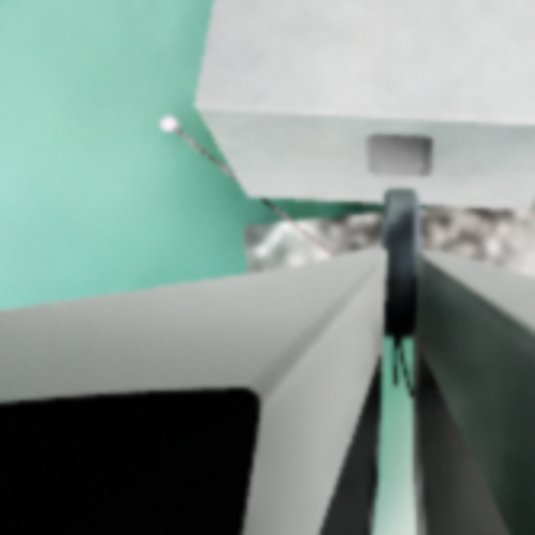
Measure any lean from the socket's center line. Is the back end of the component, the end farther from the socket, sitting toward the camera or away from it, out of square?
Toward the camera
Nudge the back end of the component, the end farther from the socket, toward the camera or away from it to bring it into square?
Away from it
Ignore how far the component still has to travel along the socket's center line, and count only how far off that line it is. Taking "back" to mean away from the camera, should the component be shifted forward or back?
back
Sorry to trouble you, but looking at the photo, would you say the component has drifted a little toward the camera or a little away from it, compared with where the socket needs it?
toward
